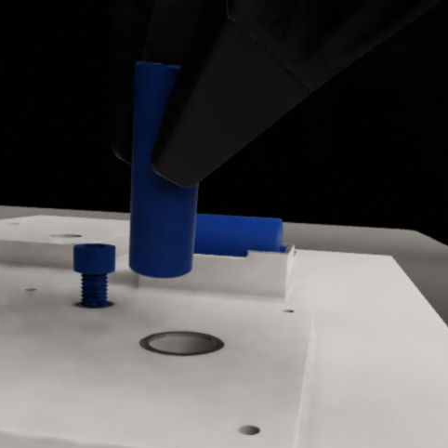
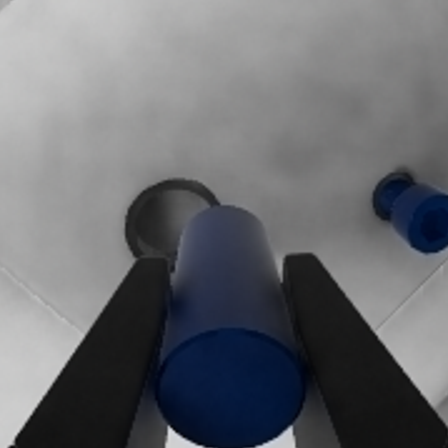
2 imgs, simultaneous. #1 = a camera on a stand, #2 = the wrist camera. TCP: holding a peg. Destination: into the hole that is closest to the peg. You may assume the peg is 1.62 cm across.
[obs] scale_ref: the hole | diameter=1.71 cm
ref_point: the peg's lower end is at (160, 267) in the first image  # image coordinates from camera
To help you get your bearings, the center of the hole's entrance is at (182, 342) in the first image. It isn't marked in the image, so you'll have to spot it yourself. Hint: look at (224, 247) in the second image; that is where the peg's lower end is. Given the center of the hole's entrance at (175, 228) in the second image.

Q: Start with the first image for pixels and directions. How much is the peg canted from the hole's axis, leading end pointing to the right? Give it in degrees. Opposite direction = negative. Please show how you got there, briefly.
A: Leading end at (160, 267)
30 mm back along its center line: (166, 149)
If it were straight, that would be at (163, 148)
The difference has a component of 3.6 px to the right
At about 4.15 px/mm, that's 3.6 / 4.15 = 0.9 mm
Its tail end leans asin(0.9 / 30) = 2° that way, so its leading end points to the left
Answer: -2

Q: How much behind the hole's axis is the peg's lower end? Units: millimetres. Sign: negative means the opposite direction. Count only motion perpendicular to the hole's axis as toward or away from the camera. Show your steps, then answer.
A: The first image: leading end at (160, 267), hole at (182, 342)
The second image: leading end at (224, 247), hole at (175, 228)
Let g be the gap along the axis, d the offset away from the first image's camera, and s the offset to the right in the first image
s ≈ -6.1 mm
In the first image it looks 19.0 mm out along the axis: 0.96 g + 0.29 d + 0.01 s = 19.0
In the second image it looks 7.3 mm across the axis (right is positive): 0.7 d - 0.72 s = 7.3
Solving: g = 18.6 mm, d = 4.2 mm
Answer: 4.2

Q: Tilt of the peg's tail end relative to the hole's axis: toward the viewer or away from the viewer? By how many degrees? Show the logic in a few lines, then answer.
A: If it were straight, the peg would be seen about 81° from end-on
It's seen about 70° from end-on
Its tail end leans 81 - 70 = 11° toward the viewer, so its leading end points away from the viewer
Answer: Toward, 11 deg

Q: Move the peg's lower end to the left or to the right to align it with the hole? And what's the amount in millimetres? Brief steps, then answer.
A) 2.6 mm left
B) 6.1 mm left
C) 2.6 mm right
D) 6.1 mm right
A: Leading end at (160, 267), hole at (182, 342)
Gap along the axis ≈ 18.6 mm
Pushed straight in, it lands at (158, 337)
Its miss has a component of 23.7 px to the left
Scale that way ≈ 3.89 px/mm
Offset = 23.7 / 3.89 = 6.1 mm
Answer: D
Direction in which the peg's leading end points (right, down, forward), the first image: [-0.10, 0.94, 0.34]
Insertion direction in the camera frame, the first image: [-0.05, 0.99, 0.16]
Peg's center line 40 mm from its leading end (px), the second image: (229, 355)
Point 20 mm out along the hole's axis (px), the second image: (189, 269)
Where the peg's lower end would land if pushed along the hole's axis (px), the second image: (207, 212)
